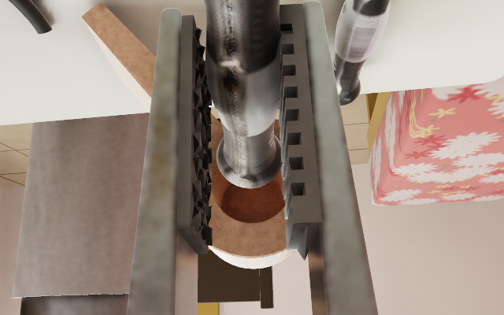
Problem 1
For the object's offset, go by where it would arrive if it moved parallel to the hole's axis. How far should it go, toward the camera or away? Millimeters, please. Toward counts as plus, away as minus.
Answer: +7.1 mm
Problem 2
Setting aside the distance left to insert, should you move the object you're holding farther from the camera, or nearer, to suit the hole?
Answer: Nearer
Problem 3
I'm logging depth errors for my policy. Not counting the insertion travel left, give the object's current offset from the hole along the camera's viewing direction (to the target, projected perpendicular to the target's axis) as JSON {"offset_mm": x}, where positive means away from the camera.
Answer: {"offset_mm": 7.1}
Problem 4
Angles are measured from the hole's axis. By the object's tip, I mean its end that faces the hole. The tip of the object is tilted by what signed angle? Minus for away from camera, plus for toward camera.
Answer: +4°
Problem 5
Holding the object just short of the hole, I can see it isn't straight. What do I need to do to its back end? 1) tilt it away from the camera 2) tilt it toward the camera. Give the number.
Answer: 2
